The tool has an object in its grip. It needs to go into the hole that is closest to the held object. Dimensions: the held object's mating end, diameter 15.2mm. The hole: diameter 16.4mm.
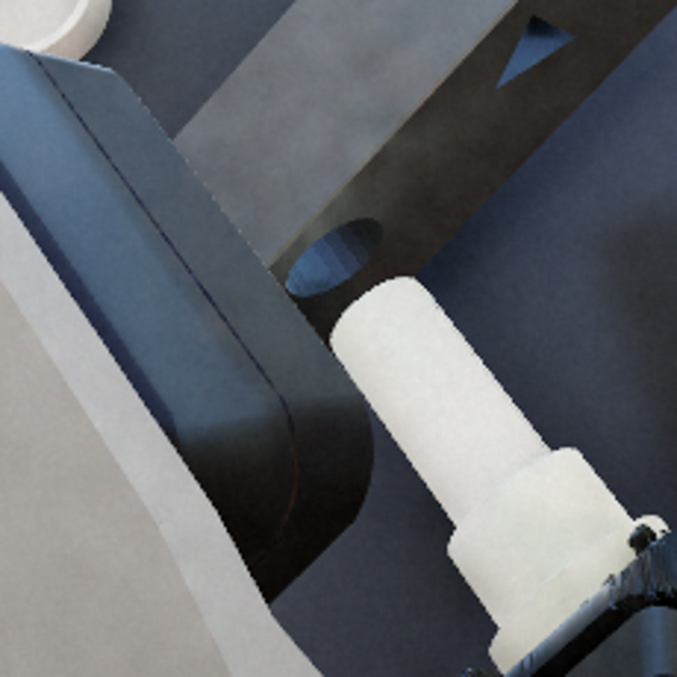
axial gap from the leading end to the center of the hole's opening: 11 mm
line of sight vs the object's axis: 68°
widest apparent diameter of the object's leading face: 110 px
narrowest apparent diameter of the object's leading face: 41 px
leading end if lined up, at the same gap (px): x=376, y=315
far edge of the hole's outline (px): x=349, y=277
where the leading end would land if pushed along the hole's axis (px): x=332, y=253
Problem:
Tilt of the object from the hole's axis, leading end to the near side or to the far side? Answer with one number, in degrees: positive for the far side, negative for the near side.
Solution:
-1
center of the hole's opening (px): x=335, y=257
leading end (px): x=373, y=311
